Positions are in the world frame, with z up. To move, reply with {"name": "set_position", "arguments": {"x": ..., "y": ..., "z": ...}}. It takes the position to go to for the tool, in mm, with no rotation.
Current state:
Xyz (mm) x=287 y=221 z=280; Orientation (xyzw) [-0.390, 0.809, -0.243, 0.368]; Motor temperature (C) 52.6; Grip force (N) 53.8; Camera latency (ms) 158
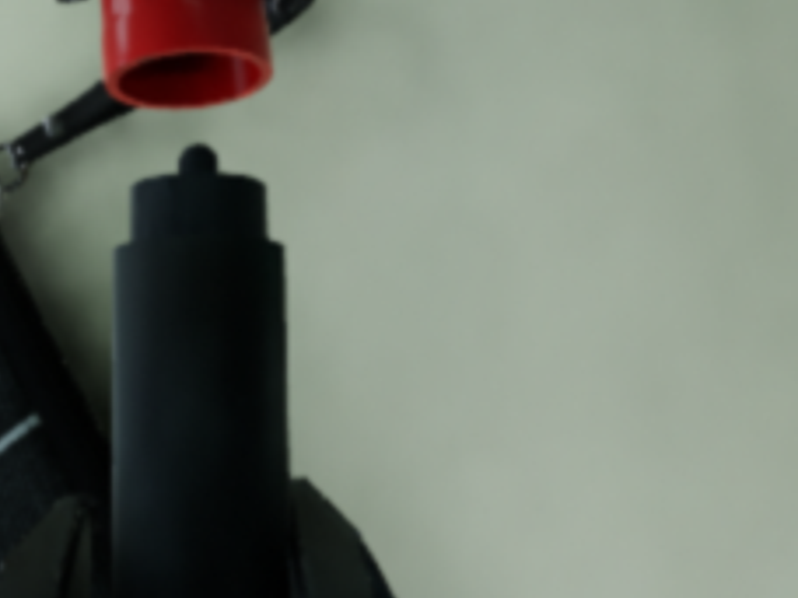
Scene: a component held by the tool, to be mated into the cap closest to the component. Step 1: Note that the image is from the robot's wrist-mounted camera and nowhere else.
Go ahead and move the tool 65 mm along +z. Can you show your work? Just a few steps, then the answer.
Now at x=287 y=221 z=280
Move by x=0 y=0 z=65
x: 287 + 0 = 287
y: 221 + 0 = 221
z: 280 + 65 = 345
Final answer: {"name": "set_position", "arguments": {"x": 287, "y": 221, "z": 345}}
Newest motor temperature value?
52.6 C
